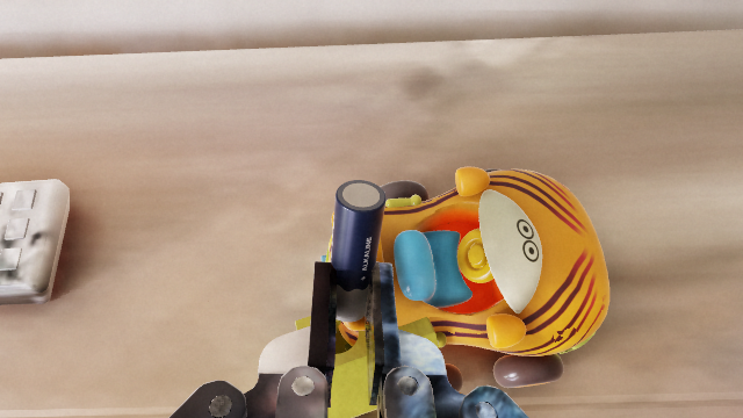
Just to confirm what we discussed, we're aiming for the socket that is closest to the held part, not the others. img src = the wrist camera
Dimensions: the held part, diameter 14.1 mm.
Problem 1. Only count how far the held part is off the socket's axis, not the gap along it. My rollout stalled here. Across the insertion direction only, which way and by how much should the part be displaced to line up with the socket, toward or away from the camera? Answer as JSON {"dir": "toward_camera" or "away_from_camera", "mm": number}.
{"dir": "away_from_camera", "mm": 9.1}
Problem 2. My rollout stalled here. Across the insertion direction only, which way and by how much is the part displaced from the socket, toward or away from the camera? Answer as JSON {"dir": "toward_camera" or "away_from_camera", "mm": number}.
{"dir": "toward_camera", "mm": 9.1}
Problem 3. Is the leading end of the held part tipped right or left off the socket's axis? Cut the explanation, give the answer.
left
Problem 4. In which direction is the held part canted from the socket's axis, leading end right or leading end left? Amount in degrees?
15.9° left
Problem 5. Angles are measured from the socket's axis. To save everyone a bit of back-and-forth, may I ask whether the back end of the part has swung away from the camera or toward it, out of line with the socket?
Toward
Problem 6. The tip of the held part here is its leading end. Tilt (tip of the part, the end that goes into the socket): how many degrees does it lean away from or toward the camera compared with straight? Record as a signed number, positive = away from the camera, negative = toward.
7.8°
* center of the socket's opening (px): (338, 336)
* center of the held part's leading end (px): (347, 307)
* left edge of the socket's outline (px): (320, 344)
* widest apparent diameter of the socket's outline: 40 px
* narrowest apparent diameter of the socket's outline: 31 px
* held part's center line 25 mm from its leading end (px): (353, 257)
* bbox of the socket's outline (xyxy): [319, 320, 358, 354]
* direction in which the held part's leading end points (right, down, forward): [-0.11, 0.75, 0.65]
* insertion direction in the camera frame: [0.20, 0.76, 0.62]
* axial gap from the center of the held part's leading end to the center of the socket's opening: 23.6 mm
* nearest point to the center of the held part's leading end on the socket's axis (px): (323, 296)
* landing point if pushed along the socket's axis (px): (362, 348)
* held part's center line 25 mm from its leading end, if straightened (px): (329, 256)
